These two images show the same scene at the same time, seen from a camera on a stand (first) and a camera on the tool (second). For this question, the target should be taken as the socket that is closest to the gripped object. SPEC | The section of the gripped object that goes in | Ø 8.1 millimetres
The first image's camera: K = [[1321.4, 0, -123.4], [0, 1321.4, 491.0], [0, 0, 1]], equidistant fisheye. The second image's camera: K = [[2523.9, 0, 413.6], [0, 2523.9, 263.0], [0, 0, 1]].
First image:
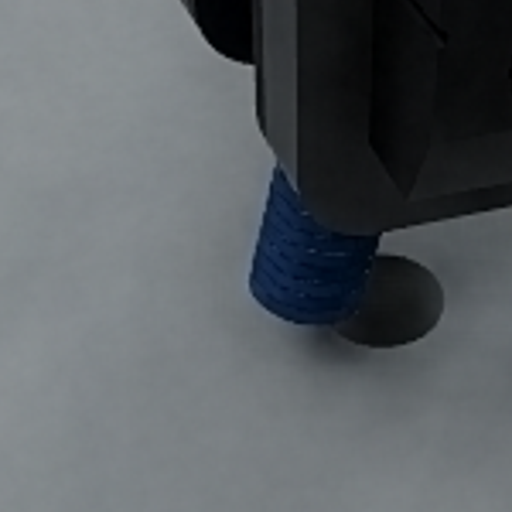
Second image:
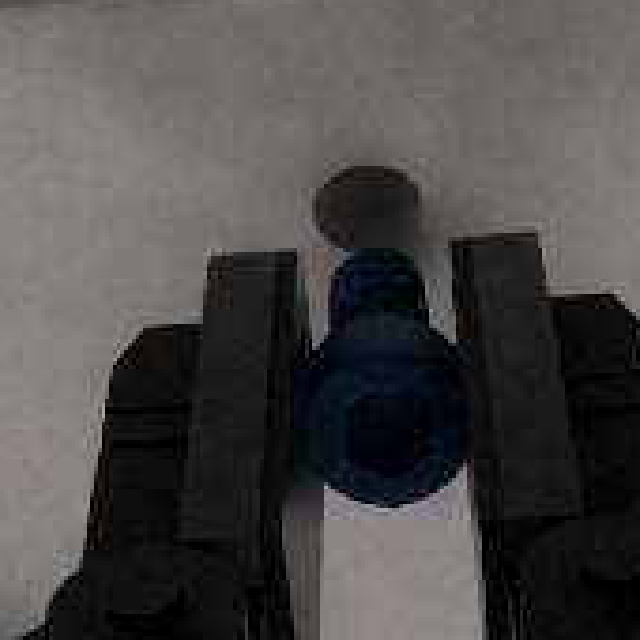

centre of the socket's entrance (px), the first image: [382, 298]
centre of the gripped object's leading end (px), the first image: [304, 287]
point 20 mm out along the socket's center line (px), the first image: [371, 77]
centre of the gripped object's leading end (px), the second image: [376, 290]
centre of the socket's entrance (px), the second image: [368, 210]
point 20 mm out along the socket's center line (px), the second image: [381, 364]
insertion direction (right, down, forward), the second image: [-0.06, -0.61, 0.79]
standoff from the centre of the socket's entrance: 3.4 mm
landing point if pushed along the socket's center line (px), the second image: [374, 265]
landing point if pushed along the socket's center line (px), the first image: [307, 320]
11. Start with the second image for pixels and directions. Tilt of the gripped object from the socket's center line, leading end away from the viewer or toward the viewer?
away
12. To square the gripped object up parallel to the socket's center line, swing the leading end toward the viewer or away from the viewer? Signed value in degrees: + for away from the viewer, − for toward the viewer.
-16.6
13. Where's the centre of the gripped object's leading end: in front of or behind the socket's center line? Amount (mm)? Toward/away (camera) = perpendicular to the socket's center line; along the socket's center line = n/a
behind, 5.8 mm
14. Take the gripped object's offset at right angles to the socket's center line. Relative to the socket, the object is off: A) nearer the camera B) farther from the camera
B
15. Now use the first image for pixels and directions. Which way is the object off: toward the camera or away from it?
Toward the camera, 1.9 mm.
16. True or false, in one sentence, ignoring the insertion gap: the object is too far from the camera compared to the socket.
False, it is not too far from the camera.
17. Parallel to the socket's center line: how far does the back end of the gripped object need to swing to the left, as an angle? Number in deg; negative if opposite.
+15.8
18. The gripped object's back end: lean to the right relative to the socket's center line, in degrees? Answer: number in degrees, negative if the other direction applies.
+15.8
